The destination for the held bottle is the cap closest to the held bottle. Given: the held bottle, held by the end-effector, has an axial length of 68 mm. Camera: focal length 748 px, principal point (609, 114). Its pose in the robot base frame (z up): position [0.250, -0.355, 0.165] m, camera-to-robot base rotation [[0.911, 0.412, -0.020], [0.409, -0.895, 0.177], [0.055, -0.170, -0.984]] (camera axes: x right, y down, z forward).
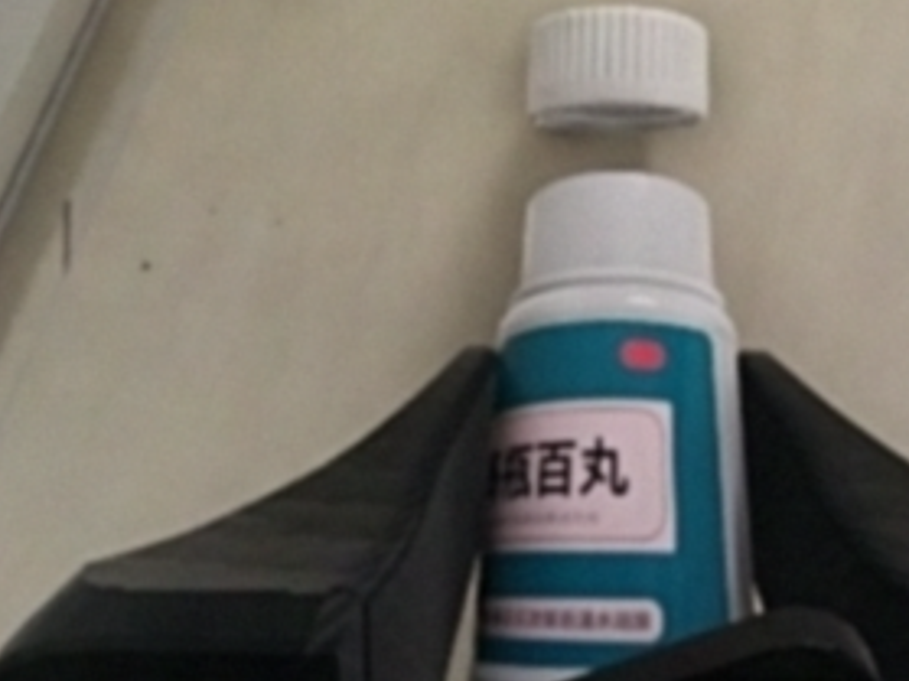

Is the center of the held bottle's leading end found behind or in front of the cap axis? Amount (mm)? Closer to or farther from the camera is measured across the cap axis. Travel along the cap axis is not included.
Can't tell exactly from this view: somewhere between 22.0 mm in front and 5.0 mm in front. A closer look or another angle would help.
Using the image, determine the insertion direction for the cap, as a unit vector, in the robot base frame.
[-0.39, 0.92, 0.00]
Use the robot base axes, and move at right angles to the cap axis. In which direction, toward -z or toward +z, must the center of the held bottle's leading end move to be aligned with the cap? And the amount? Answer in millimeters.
Can't tell exactly from this view: somewhere between 25.0 mm -z and 9.0 mm -z. I'd look again from closer, or from another side.
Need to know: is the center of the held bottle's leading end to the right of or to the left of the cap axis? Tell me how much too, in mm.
0.3 mm right
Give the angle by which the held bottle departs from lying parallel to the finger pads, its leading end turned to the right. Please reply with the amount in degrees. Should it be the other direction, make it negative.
0
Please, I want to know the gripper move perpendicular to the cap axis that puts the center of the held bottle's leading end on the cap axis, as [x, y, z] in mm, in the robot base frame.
[0.8, 0.4, -18.6]
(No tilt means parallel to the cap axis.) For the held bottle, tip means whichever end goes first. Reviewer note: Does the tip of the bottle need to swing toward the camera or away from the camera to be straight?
The tip needs to swing 23° toward the camera.
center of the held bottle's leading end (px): (617, 214)
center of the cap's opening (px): (617, 119)
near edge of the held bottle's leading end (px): (618, 172)
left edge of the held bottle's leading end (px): (528, 213)
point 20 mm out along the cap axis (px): (615, 220)
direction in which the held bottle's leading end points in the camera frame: [0.01, -0.84, 0.54]
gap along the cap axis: 19.6 mm
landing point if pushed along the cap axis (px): (619, 101)
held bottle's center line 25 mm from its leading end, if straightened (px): (615, 368)
